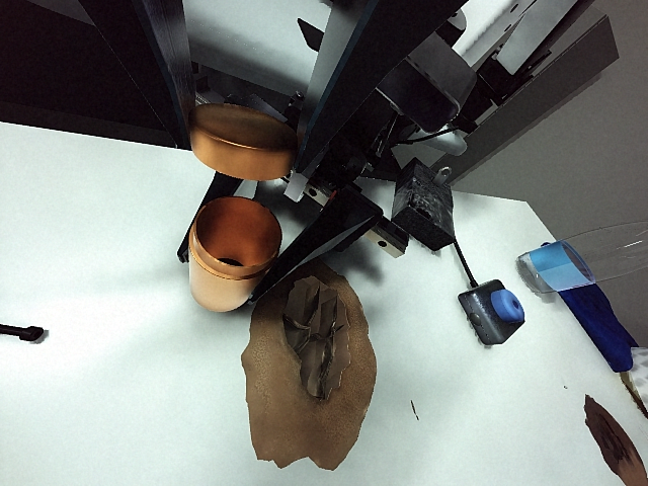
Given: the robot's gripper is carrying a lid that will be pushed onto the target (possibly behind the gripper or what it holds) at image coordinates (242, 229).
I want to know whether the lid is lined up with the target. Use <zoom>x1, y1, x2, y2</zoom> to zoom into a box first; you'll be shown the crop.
<zoom>120, 0, 400, 280</zoom>
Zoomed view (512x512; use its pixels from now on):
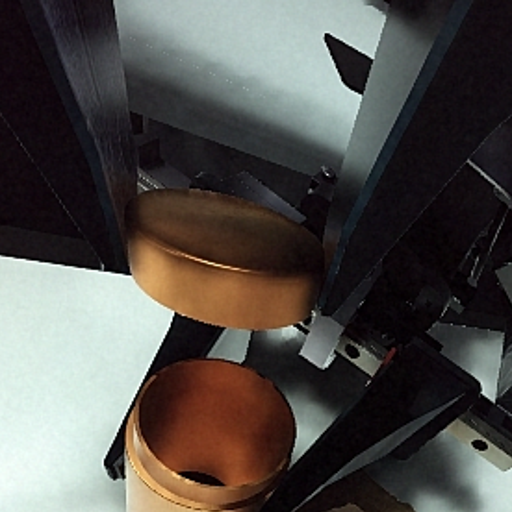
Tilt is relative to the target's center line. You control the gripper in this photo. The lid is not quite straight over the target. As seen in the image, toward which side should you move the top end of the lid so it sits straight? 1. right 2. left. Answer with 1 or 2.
1
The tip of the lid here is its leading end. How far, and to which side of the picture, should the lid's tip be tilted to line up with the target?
9° to the left
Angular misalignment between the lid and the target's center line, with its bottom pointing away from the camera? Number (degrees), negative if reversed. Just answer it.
-13
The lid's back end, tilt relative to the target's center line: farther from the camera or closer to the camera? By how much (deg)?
Farther, 13°
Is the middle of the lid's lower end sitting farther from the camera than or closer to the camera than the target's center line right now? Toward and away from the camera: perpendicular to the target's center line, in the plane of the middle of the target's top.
Farther
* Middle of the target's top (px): [222, 419]
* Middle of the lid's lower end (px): [230, 281]
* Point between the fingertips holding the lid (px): [231, 283]
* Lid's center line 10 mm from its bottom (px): [234, 227]
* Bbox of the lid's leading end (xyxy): [130, 240, 315, 330]
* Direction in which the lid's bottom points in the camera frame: [-0.31, 0.67, 0.67]
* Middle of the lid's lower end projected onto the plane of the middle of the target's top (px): [217, 333]
